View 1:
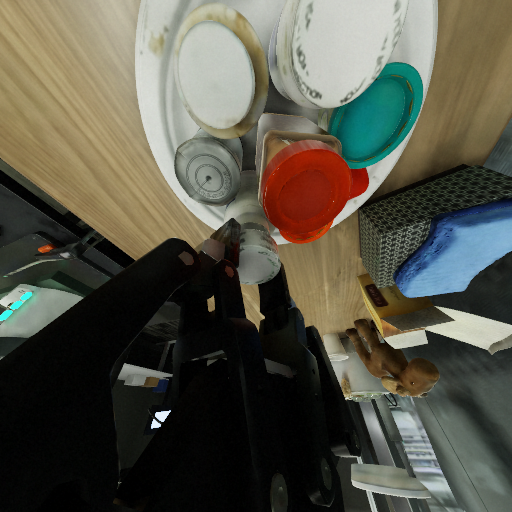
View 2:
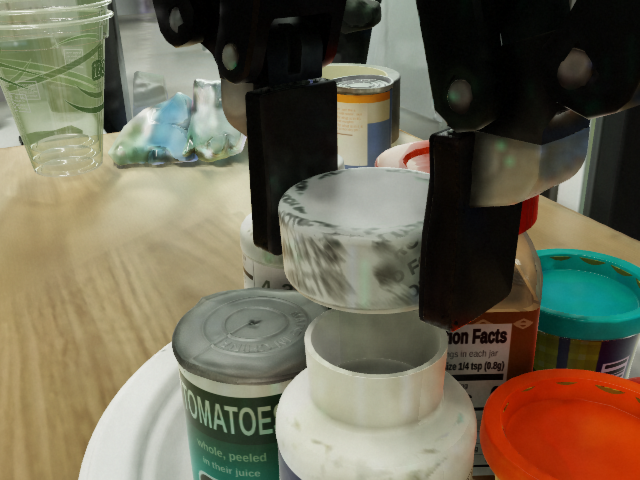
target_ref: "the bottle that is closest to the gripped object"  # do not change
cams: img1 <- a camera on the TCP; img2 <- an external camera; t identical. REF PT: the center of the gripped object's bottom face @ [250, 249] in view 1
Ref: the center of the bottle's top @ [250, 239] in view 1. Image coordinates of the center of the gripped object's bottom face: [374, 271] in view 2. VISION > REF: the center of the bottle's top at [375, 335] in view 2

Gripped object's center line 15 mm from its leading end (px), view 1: [250, 265]
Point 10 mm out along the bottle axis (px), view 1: [250, 247]
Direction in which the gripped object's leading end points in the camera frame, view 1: [-0.01, -0.74, 0.68]
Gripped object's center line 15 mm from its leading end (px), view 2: [374, 206]
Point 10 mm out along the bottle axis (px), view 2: [375, 295]
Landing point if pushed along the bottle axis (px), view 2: [374, 329]
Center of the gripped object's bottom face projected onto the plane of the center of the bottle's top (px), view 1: [250, 236]
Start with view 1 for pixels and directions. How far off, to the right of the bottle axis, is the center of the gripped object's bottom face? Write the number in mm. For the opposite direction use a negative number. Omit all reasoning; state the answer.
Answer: 0
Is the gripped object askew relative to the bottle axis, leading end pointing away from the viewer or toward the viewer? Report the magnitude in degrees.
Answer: Toward, 1°
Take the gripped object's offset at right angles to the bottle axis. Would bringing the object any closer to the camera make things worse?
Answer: Yes
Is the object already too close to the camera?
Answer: Yes
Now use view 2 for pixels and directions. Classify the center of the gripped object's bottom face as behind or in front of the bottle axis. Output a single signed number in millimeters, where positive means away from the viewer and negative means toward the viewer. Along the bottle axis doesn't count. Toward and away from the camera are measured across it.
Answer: 3
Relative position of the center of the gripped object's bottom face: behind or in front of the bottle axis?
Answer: Behind
